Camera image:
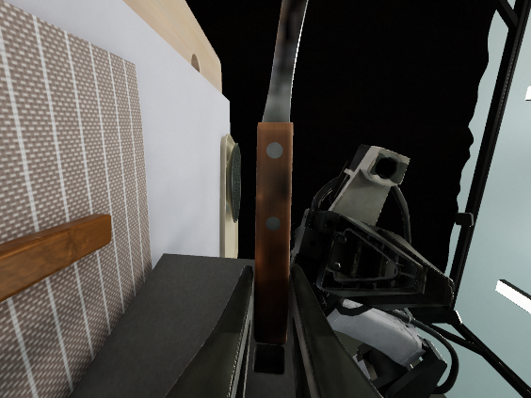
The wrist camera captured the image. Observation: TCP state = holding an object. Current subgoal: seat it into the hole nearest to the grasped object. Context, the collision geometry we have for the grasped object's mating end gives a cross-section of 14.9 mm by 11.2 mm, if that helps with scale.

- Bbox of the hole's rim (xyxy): [251, 343, 284, 374]
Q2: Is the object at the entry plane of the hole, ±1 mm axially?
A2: No
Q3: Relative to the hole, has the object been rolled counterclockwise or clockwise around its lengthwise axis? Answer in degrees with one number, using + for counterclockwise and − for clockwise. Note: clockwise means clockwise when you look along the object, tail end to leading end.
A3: -3
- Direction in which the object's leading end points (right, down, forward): [-0.03, 0.97, 0.25]
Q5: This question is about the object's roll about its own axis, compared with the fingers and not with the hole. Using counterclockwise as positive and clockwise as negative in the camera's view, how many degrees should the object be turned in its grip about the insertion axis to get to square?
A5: +5°
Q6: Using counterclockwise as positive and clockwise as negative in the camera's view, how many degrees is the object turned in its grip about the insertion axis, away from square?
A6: -5°
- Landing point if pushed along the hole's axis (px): (269, 356)
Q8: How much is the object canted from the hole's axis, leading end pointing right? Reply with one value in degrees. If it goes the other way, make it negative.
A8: 1
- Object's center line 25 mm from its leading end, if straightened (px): (272, 300)
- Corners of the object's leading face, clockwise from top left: (257, 323), (286, 326), (285, 348), (253, 344)
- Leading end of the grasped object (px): (270, 335)
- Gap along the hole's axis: 19 mm
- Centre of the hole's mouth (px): (269, 358)
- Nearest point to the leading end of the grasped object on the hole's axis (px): (270, 336)
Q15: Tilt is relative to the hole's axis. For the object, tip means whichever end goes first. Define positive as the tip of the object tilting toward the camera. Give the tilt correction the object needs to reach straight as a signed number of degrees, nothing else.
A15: -12
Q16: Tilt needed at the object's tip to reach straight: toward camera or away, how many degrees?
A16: Away, 12°
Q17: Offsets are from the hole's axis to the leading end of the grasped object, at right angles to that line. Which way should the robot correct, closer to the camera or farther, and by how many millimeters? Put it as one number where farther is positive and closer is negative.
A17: -1 mm
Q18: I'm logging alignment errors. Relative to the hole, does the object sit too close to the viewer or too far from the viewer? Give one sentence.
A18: It sits too far from the viewer.
